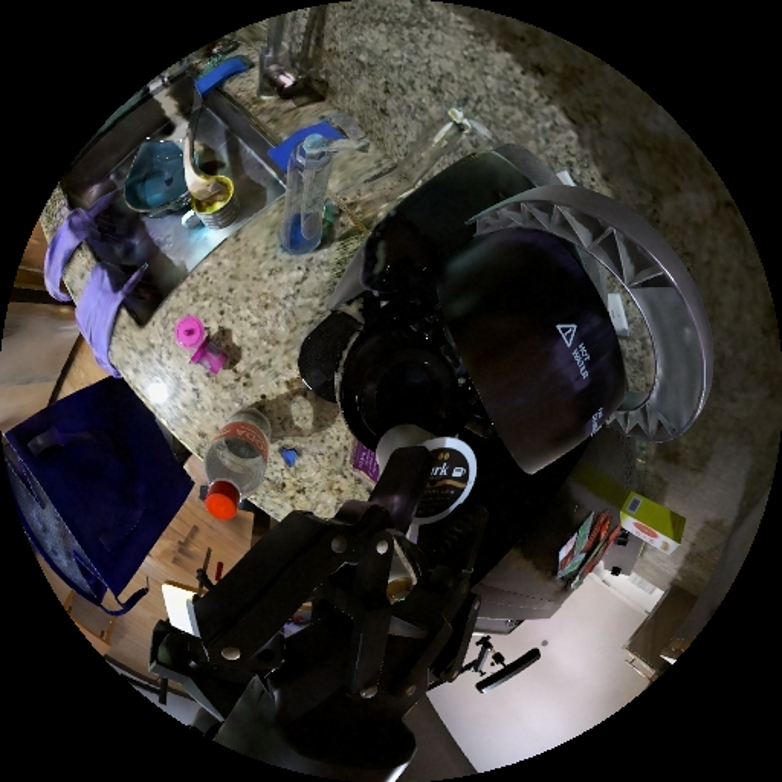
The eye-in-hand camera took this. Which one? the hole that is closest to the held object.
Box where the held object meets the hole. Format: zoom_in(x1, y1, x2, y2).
zoom_in(260, 320, 520, 580)
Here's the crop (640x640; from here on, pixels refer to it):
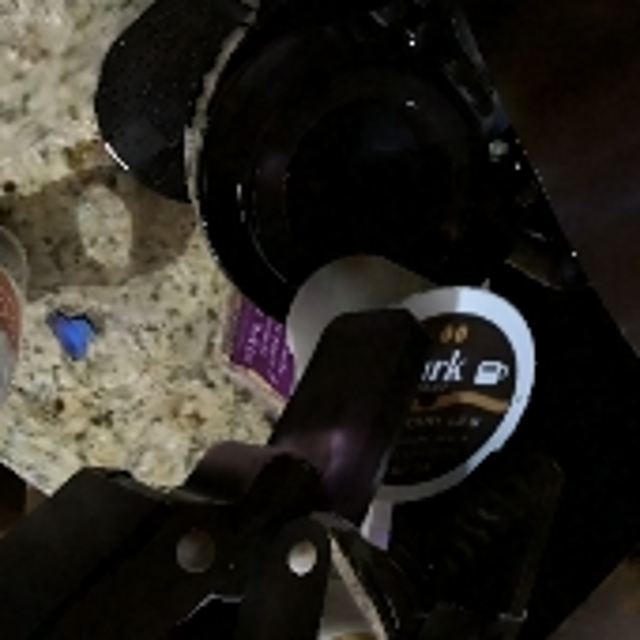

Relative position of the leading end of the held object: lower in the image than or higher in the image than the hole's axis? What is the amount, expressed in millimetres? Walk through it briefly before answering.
Leading end at [353, 319], hole at [373, 190]
Gap along the axis ≈ 3.7 mm
Pushed straight in, it lands at [347, 314]
Its miss has a component of 121.4 px down in the image
Scale that way ≈ 3.68 px/mm
Offset = 121.4 / 3.68 = 33.0 mm
Answer: lower, 33.0 mm

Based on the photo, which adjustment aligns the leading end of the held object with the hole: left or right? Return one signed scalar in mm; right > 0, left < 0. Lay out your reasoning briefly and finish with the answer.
Leading end at [353, 319], hole at [373, 190]
Gap along the axis ≈ 3.7 mm
Pushed straight in, it lands at [347, 314]
Its miss has a component of 23.6 px left
Scale that way ≈ 3.61 px/mm
Offset = 23.6 / 3.61 = 6.5 mm
Answer: 6.5

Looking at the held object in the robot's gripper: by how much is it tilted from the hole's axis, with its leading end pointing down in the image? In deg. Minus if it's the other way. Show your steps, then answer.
Leading end at [353, 319]
30 mm back along its center line: [405, 374]
If it were straight, that would be at [405, 371]
The difference has a component of 2.5 px down in the image
At about 3.92 px/mm, that's 2.5 / 3.92 = 0.6 mm
Its tail end leans asin(0.6 / 30) = 1° that way, so its leading end points up in the image
Answer: -1
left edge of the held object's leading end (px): [285, 330]
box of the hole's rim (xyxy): [285, 97, 452, 278]
